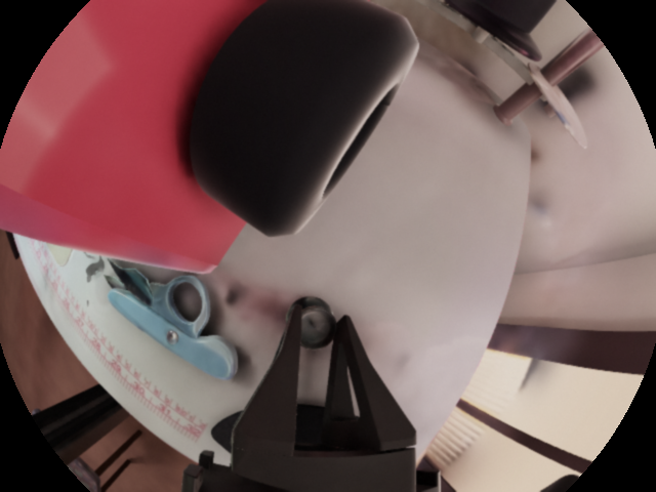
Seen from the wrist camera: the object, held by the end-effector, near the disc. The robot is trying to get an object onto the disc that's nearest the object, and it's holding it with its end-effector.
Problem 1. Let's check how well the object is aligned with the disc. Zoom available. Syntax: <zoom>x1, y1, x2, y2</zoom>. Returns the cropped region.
<zoom>280, 270, 390, 380</zoom>
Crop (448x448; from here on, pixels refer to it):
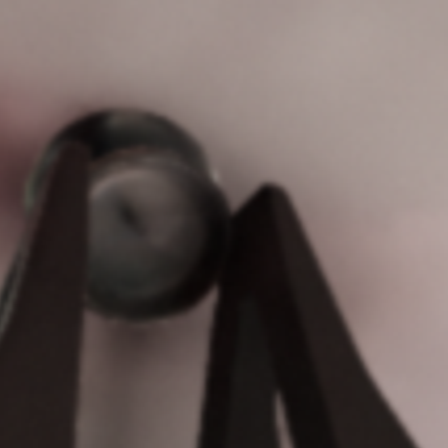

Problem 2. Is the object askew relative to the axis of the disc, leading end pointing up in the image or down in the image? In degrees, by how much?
Can't tell exactly from this view: somewhere between 21° up and 12° down. I'd look again from closer, or from another side.

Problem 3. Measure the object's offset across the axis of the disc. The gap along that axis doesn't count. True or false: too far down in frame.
True

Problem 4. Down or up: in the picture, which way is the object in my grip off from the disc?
down

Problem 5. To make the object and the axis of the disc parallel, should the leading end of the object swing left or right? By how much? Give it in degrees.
Hard to tell from this view: probably between 4° left and 28° right. A closer look or another angle would help.
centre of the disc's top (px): [124, 206]
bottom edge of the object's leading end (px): [140, 319]
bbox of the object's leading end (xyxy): [50, 147, 229, 318]
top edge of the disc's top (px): [124, 110]
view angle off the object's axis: 18°
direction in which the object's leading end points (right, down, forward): [-0.25, 0.09, 0.96]

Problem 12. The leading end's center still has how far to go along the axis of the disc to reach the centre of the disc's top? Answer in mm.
Hard to tell when looking along the axis: roughly 0 to 15 mm. A side view would settle it.
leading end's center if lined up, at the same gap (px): [126, 210]
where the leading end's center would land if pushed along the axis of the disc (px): [138, 231]
